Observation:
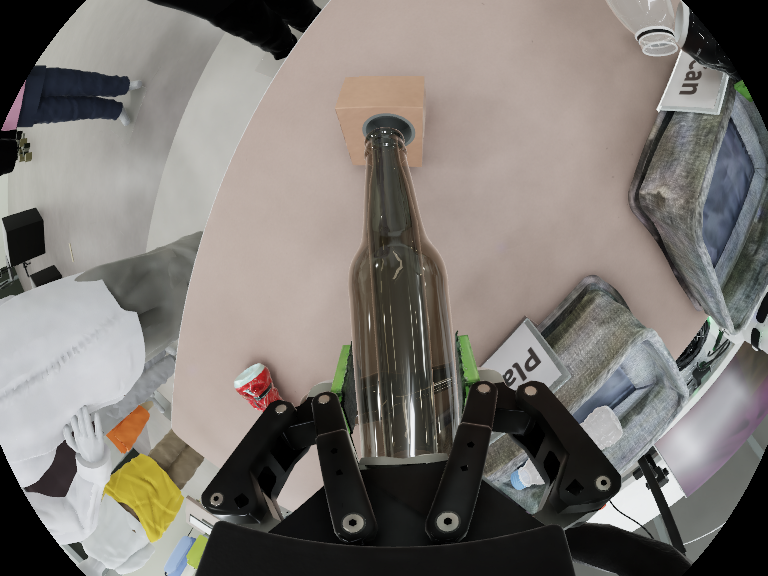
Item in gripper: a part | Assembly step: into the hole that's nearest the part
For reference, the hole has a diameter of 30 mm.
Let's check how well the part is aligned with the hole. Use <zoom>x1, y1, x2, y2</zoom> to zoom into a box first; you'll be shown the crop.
<zoom>290, 80, 480, 270</zoom>
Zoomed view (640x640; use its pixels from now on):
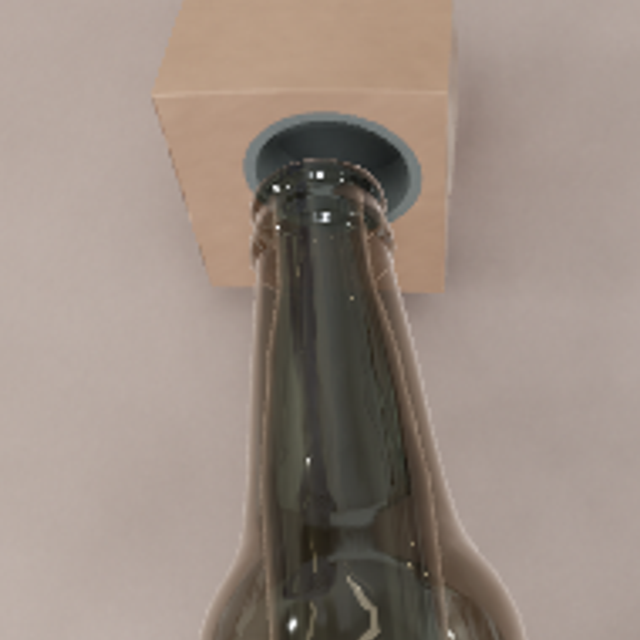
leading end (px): (316, 197)
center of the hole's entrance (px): (332, 175)
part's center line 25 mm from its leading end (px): (327, 300)
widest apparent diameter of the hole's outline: 156 px
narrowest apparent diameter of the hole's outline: 103 px
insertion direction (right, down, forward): [0.11, -0.97, 0.23]
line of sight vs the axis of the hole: 46°
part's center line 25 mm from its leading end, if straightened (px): (301, 296)
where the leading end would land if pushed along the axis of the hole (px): (318, 182)
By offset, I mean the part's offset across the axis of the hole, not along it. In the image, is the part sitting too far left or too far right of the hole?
Left
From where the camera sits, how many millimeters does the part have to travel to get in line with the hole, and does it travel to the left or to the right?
2.4 mm, to the right
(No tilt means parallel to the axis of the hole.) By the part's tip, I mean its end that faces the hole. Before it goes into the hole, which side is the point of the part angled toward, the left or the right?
It's angled toward the left.
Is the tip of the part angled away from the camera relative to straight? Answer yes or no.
no
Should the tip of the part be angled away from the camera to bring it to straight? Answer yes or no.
yes
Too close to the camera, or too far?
Too far.
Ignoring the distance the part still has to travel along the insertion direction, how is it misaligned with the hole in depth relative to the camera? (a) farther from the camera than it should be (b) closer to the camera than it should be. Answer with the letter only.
a
